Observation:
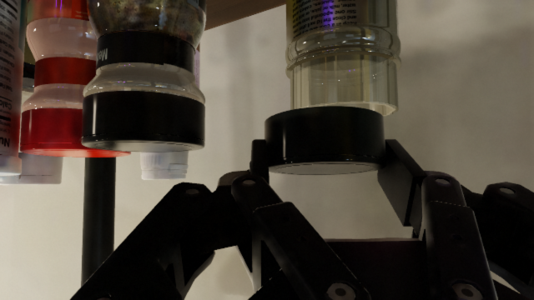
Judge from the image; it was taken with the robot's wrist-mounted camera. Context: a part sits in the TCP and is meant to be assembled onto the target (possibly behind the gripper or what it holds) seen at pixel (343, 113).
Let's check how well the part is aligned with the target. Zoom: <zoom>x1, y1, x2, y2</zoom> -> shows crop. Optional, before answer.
<zoom>170, 20, 410, 260</zoom>
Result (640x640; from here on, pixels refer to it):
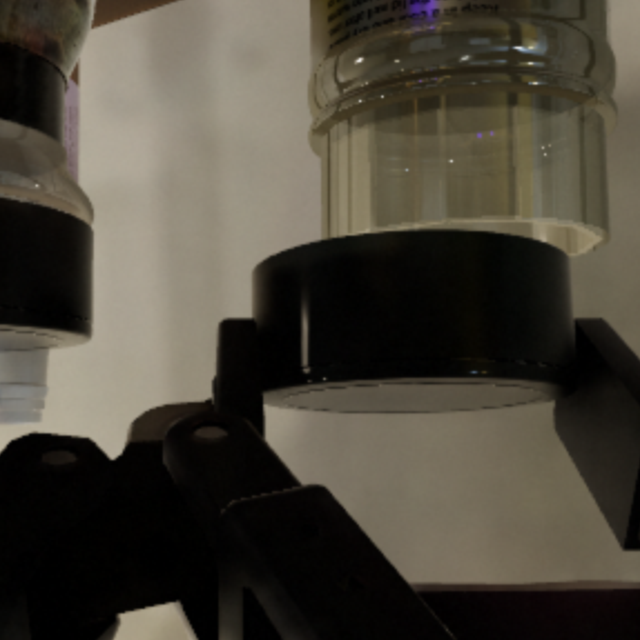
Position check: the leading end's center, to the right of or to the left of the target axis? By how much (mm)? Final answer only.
left, 10 mm
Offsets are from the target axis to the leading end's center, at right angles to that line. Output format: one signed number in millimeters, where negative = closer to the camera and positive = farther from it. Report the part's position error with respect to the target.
-9
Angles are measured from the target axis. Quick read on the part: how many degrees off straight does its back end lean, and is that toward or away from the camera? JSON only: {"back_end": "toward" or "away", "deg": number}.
{"back_end": "toward", "deg": 4.1}
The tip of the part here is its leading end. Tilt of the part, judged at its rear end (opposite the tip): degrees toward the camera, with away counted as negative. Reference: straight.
4.1°
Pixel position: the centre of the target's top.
(462, 249)
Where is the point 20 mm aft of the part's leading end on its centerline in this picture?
(410, 386)
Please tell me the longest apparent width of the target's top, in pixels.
272 px
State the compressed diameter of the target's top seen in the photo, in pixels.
51 px
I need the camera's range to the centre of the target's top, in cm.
18.1 cm
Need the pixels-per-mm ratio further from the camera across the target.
1.1
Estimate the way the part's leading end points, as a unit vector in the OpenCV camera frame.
[-0.01, -0.99, 0.17]
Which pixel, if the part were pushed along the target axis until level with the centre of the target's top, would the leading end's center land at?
(406, 241)
